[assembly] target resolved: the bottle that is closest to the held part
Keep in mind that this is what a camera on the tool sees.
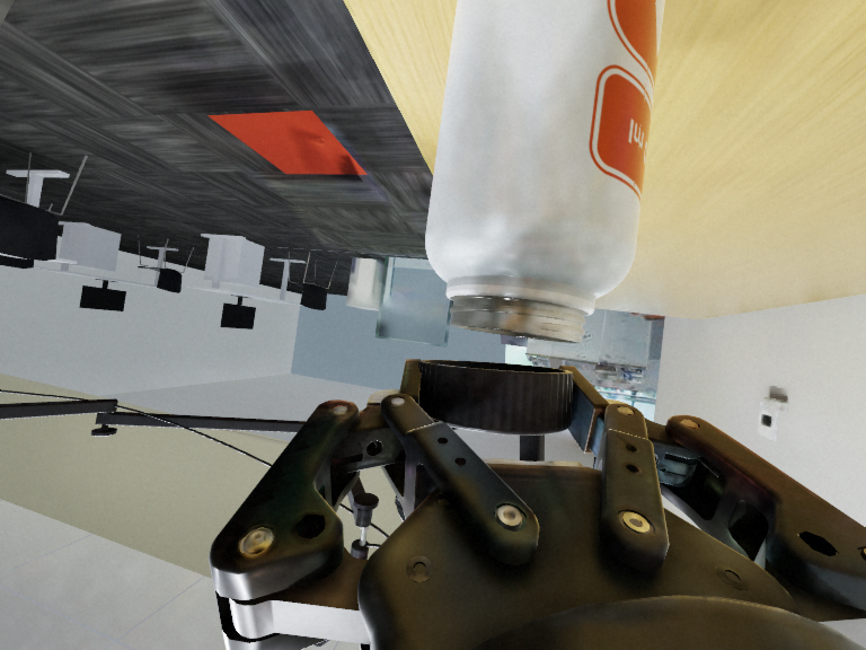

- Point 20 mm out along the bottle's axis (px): (506, 378)
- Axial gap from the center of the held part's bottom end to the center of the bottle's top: 15.1 mm
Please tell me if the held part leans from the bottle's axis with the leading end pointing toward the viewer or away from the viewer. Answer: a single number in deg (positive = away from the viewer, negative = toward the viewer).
0.5
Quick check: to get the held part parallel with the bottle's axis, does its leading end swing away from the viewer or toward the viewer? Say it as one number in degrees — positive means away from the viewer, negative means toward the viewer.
-0.5
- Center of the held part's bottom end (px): (493, 365)
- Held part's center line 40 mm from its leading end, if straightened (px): (481, 453)
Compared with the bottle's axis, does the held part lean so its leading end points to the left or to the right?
Left
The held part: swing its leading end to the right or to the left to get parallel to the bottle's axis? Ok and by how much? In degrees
Right, 4.5°
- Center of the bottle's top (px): (512, 334)
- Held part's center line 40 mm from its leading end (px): (488, 454)
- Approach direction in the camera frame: [0.14, -0.99, 0.03]
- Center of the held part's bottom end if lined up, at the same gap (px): (508, 367)
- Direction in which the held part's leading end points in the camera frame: [0.07, -1.00, 0.05]
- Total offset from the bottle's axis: 6.8 mm
